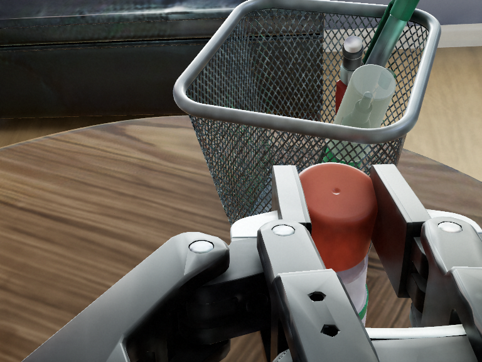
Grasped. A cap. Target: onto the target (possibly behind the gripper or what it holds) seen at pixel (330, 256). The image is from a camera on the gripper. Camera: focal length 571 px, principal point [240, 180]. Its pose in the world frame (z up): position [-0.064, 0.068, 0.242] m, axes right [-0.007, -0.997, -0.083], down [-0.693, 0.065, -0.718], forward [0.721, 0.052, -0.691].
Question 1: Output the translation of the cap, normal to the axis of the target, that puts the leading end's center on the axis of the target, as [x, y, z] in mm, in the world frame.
[-3.1, -0.8, 0.0]

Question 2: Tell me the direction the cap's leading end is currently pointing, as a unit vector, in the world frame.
[0.03, 0.09, -1.00]

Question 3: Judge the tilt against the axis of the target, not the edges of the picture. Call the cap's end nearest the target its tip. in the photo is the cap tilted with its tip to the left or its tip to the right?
left

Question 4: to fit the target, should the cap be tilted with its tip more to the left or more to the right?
right

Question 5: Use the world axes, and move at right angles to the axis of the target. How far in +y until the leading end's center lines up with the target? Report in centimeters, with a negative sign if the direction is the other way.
-0.08

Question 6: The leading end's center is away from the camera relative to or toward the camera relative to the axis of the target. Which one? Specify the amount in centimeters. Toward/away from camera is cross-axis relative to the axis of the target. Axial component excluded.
away, 0.29 cm

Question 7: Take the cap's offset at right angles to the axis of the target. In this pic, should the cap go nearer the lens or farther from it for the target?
Nearer

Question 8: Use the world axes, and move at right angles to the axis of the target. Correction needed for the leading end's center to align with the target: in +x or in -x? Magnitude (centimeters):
-x, 0.31 cm
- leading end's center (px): [327, 238]
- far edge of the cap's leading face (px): [328, 207]
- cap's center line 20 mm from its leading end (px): [335, 194]
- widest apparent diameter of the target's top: 75 px
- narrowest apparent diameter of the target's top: 58 px
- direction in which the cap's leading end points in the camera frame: [-0.01, 0.70, 0.71]
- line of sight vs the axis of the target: 39 deg
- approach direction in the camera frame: [0.08, 0.72, 0.69]
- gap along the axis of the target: 0.52 cm
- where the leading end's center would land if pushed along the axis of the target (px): [326, 248]
